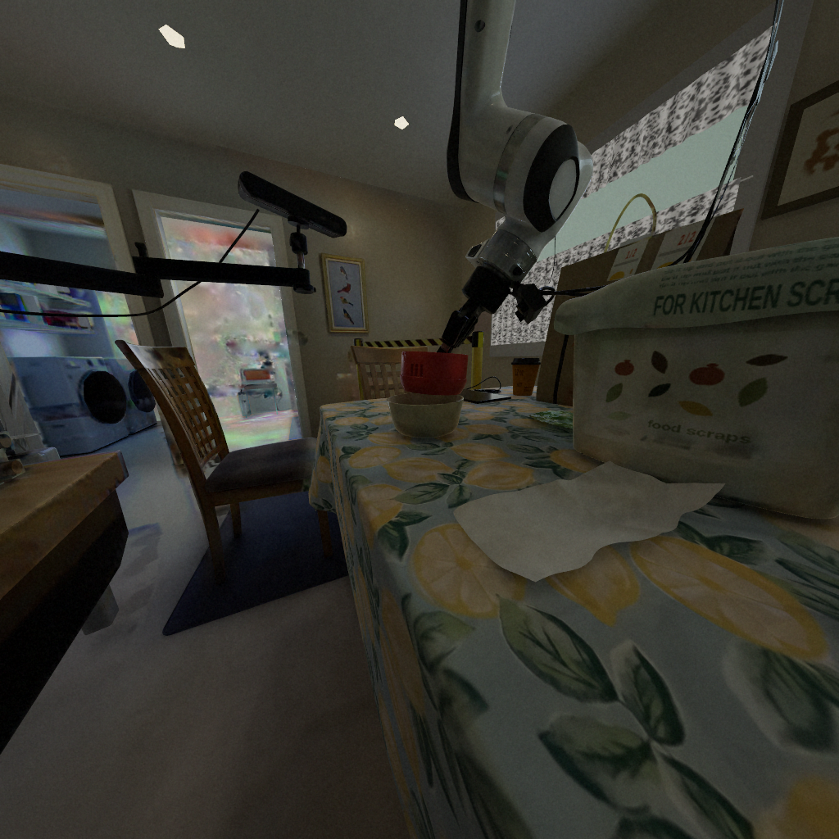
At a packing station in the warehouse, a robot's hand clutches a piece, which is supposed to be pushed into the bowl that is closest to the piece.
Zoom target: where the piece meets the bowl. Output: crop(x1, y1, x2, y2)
crop(330, 320, 480, 470)
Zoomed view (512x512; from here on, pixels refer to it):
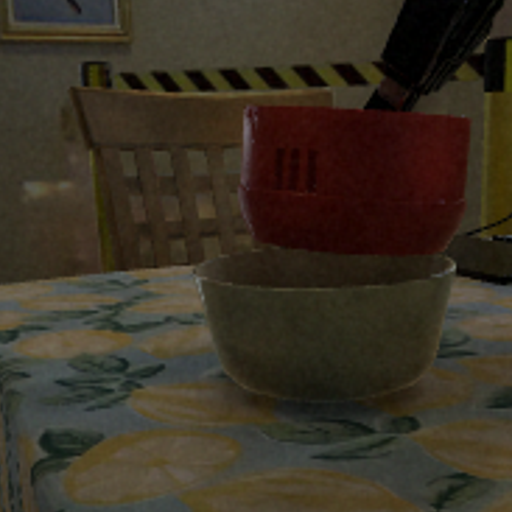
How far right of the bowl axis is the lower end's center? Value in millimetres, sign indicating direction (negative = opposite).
13
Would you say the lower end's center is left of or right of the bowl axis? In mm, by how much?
13 mm right
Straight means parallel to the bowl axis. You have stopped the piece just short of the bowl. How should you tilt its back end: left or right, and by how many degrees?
Left, 5°
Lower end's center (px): [347, 242]
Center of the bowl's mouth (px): [323, 264]
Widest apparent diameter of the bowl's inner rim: 253 px
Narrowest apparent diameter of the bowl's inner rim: 42 px
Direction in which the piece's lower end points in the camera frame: [-0.06, 0.97, 0.23]
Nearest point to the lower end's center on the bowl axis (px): [323, 242]
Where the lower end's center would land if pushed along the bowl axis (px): [347, 264]
